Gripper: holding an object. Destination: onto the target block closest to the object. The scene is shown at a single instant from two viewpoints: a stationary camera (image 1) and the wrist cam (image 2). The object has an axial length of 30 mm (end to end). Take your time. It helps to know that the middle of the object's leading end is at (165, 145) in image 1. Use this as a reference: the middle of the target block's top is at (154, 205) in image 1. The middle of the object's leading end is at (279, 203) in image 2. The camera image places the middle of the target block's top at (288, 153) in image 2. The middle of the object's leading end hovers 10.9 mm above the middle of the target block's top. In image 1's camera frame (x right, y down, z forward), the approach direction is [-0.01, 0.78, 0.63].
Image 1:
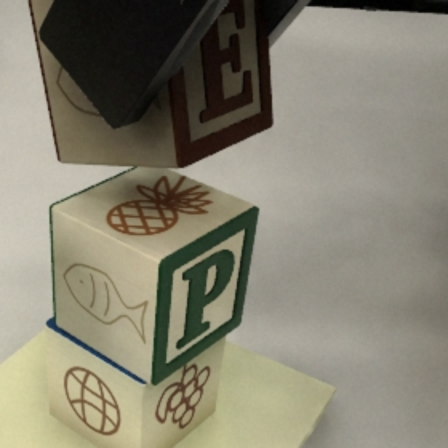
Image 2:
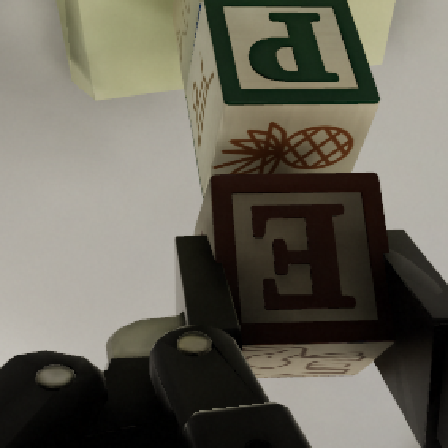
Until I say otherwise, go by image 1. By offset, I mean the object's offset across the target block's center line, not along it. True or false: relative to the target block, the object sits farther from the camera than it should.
True
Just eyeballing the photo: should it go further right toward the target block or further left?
It should go further left.
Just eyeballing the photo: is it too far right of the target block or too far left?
It's too far right.
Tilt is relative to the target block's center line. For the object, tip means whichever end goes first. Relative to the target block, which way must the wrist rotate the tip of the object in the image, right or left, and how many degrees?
Left, 11 degrees
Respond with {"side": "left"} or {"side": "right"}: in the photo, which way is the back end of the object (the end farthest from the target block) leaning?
{"side": "left"}
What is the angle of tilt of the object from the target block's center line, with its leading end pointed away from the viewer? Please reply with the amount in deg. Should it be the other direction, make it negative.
-11
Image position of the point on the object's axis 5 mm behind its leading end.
(162, 118)
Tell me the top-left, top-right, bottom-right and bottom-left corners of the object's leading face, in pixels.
(57, 164), (153, 126), (274, 126), (181, 170)
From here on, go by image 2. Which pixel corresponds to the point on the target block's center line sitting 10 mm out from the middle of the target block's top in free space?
(298, 195)
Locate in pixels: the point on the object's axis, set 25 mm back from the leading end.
(292, 336)
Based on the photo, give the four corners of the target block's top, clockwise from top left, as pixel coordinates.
(224, 102), (383, 100), (343, 198), (201, 201)
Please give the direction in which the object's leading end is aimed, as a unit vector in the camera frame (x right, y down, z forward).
[-0.04, -0.91, 0.41]
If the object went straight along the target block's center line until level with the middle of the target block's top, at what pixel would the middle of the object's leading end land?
(269, 157)
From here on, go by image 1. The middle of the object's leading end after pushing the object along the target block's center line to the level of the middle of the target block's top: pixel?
(162, 197)
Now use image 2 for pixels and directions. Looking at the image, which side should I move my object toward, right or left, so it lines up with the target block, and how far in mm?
Right, 3.7 mm
